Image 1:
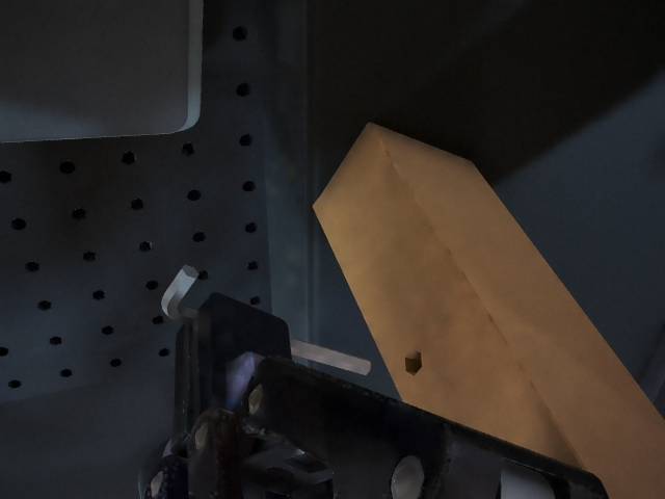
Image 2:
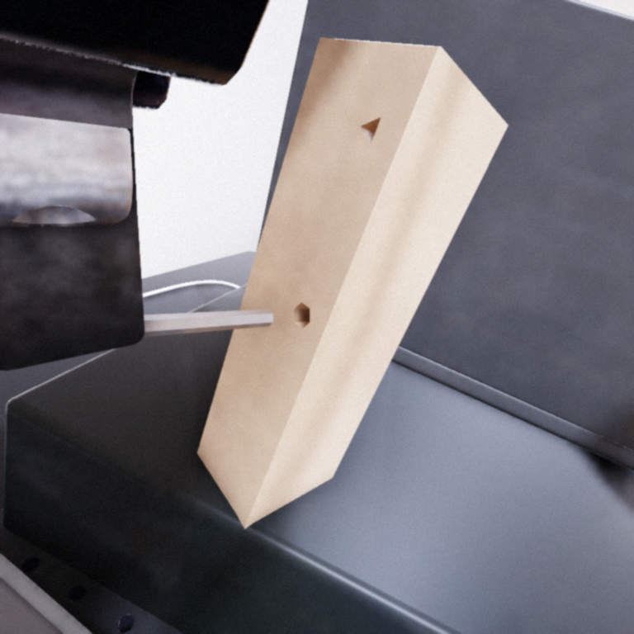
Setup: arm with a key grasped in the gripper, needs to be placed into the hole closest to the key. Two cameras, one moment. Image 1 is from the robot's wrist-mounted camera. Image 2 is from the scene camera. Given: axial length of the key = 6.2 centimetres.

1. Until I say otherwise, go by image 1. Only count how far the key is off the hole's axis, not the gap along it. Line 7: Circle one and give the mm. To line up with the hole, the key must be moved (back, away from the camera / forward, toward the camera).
Forward, toward the camera, 0.7 mm
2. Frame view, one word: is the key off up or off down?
down
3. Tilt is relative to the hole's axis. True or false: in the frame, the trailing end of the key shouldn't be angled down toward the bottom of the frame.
False
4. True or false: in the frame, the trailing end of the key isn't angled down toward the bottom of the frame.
True
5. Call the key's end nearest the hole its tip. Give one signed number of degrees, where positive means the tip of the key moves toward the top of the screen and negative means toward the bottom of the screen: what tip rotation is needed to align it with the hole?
6
